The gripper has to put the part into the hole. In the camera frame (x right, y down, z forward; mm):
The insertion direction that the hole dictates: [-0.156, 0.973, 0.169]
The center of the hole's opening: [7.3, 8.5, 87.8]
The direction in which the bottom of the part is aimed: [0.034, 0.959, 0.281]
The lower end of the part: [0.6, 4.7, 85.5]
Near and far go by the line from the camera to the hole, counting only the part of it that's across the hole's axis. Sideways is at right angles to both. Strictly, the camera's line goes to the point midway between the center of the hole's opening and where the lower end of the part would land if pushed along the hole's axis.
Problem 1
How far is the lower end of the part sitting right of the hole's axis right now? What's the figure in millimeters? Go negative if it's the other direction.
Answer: -7.1
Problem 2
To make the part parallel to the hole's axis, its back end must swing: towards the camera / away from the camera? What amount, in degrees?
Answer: Away, 7.5°
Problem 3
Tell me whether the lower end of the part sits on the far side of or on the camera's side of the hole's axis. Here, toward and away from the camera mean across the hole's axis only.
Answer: Camera's side
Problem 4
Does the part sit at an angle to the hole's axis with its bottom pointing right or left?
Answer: Right
